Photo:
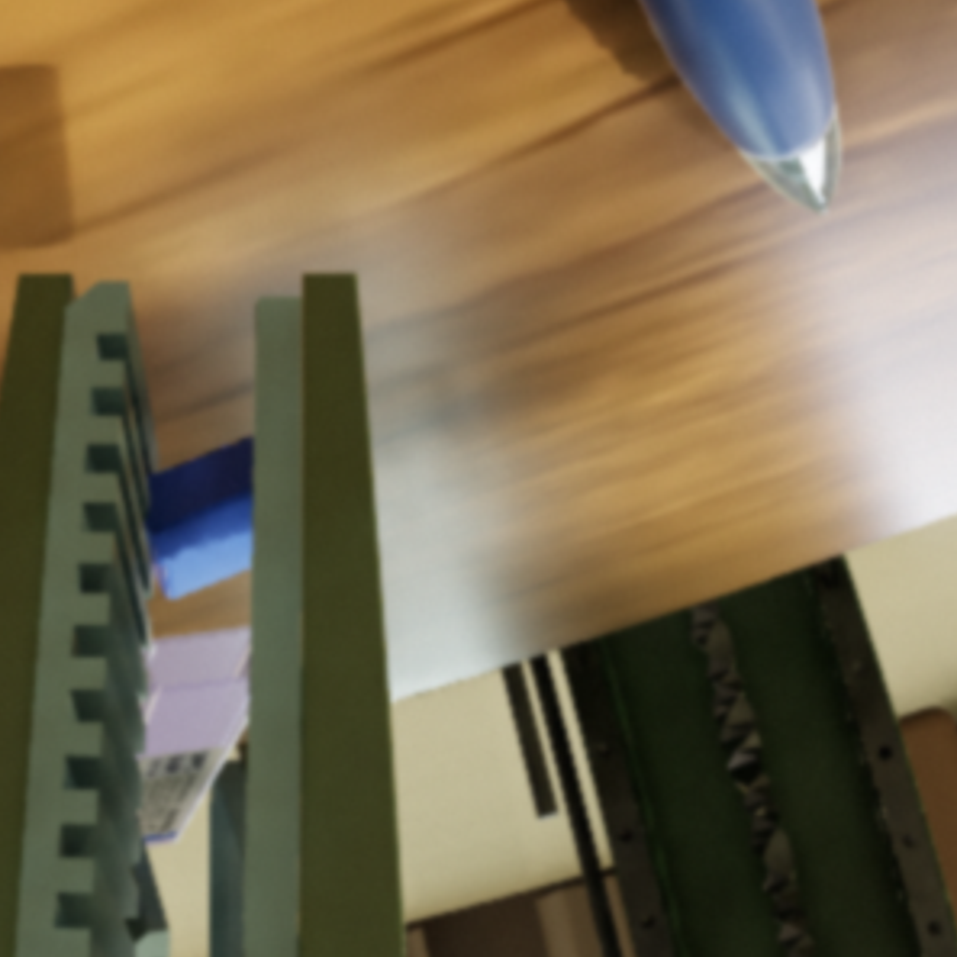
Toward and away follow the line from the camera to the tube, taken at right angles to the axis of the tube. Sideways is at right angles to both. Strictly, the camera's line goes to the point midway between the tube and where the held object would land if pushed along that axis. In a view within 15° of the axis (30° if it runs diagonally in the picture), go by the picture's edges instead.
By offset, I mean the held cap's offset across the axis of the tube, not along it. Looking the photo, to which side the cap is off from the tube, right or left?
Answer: Left

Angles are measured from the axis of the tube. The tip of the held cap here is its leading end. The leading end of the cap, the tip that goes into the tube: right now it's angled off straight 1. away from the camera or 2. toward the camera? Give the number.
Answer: 2

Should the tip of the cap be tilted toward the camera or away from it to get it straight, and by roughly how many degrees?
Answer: Away from the camera, 4°

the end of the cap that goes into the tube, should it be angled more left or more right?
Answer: left

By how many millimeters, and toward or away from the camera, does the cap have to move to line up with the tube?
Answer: 5.2 mm toward the camera.

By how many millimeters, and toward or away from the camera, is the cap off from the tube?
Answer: 5.2 mm away from the camera.

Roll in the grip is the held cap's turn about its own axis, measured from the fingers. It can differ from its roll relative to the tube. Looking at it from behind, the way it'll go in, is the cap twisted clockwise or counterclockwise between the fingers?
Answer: counterclockwise

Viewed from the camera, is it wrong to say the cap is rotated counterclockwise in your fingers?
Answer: No

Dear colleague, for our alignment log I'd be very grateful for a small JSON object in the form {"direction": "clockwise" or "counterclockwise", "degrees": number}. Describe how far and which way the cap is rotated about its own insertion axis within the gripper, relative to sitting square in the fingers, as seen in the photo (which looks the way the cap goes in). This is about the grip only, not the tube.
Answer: {"direction": "counterclockwise", "degrees": 25}

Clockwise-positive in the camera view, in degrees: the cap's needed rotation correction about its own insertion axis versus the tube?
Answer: 13°

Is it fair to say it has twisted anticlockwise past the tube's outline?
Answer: Yes

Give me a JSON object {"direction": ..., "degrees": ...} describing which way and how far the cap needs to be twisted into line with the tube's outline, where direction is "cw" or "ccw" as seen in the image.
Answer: {"direction": "cw", "degrees": 13}
